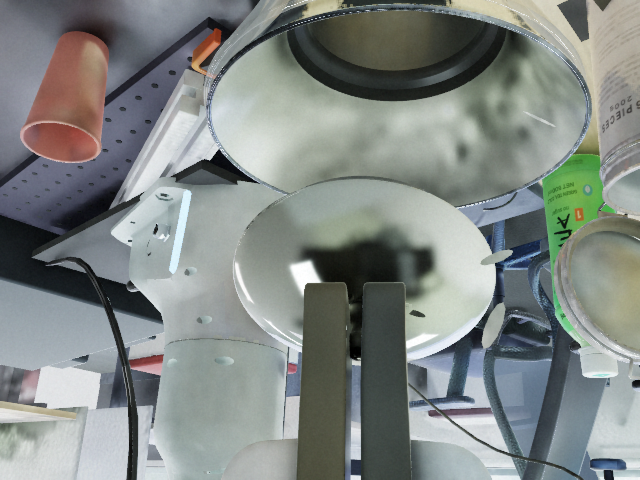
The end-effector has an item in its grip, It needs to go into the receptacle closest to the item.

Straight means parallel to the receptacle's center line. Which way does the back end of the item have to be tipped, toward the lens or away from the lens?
Away from the lens
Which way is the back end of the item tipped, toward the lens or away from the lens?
Toward the lens
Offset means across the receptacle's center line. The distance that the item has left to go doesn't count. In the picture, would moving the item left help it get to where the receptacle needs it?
No
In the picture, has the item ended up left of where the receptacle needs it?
Yes
